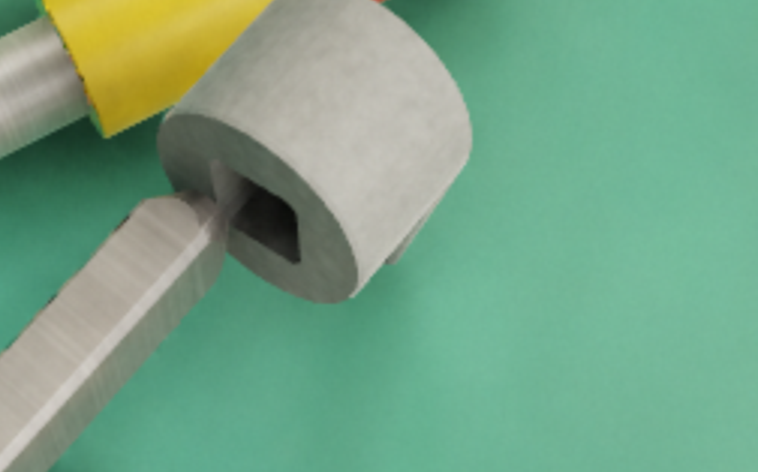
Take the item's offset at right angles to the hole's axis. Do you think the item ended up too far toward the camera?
No

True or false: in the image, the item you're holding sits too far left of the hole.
True

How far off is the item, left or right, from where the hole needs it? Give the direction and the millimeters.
4.0 mm left
